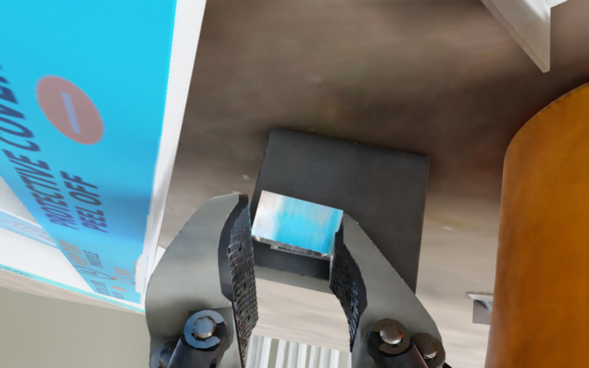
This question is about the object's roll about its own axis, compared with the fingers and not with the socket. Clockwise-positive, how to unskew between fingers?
-16°

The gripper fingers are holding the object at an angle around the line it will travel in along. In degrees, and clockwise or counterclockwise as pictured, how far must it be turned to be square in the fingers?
16 degrees, counterclockwise

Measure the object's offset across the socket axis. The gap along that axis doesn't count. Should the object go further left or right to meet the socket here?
right

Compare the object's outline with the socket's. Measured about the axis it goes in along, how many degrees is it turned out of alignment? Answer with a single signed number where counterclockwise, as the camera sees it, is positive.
-2 degrees

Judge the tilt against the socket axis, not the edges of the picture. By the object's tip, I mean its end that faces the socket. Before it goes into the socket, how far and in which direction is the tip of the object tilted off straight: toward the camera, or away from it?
12° away from the camera

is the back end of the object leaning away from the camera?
no

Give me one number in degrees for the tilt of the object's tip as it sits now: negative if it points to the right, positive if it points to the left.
+2°

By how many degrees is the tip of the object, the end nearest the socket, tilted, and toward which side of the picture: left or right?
2° to the left

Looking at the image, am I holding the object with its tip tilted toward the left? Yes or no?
Yes
